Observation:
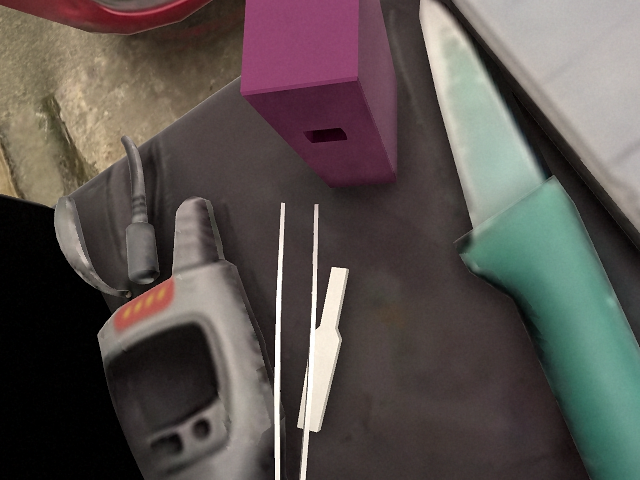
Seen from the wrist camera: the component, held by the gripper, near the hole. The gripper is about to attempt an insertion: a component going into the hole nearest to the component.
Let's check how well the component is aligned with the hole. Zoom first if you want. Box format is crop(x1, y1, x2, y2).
crop(140, 50, 420, 330)
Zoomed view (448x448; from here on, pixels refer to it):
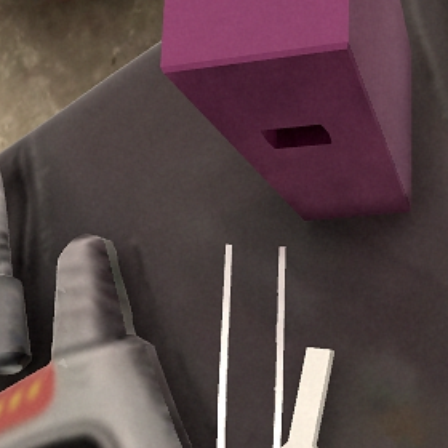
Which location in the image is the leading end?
(255, 247)
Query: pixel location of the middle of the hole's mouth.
(297, 137)
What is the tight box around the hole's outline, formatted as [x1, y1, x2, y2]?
[258, 124, 334, 149]
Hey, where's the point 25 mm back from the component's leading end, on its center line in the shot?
(250, 411)
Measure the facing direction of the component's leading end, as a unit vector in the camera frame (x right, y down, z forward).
[0.01, -0.92, 0.38]
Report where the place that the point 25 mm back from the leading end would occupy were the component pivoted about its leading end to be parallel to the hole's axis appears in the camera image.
(249, 415)
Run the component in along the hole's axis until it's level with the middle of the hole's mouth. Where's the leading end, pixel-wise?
(259, 136)
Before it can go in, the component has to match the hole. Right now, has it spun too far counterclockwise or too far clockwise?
clockwise
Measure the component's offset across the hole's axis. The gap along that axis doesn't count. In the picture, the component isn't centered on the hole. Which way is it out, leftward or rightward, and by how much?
Leftward, 6 mm
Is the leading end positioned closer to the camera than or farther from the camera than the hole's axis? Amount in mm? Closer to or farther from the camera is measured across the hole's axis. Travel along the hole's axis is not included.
0 mm
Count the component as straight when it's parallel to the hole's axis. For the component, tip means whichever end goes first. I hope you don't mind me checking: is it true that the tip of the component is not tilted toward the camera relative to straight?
Yes
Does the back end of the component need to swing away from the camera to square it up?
Yes
